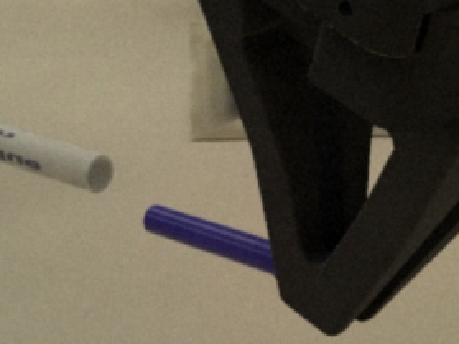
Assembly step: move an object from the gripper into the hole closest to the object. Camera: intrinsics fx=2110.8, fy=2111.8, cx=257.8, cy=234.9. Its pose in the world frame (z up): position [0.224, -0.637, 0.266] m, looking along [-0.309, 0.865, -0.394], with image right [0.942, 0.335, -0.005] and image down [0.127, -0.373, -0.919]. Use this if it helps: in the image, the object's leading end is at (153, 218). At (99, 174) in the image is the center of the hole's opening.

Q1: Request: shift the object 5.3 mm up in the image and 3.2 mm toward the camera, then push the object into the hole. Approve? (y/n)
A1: No. Swing the object's tail end 2.6° away from the camera, pivoting on its leading end. Then make that move, and guide it straight in.
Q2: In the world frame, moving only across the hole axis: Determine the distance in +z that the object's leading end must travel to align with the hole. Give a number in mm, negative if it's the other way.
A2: 6.2
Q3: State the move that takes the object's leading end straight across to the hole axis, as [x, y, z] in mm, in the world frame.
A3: [-0.1, -0.2, 6.2]
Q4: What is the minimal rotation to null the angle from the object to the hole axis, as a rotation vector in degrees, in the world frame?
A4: [0, 1, 2]
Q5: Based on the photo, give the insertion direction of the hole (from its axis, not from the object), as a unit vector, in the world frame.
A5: [-0.93, 0.36, -0.01]
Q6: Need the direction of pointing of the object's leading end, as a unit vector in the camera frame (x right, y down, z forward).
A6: [-0.73, -0.23, 0.64]
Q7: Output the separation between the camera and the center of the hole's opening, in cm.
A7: 44.1 cm
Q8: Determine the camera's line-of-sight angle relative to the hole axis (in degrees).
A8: 48.3°
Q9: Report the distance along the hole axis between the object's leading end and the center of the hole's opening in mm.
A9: 15.1 mm
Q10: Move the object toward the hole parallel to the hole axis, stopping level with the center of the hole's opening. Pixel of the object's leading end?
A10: (101, 201)
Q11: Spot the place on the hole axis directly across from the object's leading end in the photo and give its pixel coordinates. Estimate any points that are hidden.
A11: (152, 191)
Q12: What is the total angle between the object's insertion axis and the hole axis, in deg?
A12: 2.6°
